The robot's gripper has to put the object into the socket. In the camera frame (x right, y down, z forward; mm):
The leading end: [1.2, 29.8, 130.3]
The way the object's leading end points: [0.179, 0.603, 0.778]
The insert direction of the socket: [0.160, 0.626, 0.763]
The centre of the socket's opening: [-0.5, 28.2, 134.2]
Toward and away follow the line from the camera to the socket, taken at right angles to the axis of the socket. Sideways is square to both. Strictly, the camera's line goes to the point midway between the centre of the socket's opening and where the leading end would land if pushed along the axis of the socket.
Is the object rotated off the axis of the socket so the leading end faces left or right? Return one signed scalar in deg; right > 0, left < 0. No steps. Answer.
2
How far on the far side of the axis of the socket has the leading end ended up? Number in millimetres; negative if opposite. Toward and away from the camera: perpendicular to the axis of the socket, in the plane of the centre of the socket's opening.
-4.1
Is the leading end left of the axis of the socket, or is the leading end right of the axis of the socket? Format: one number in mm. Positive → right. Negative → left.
0.8
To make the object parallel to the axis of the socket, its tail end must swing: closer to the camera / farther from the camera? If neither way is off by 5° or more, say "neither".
neither
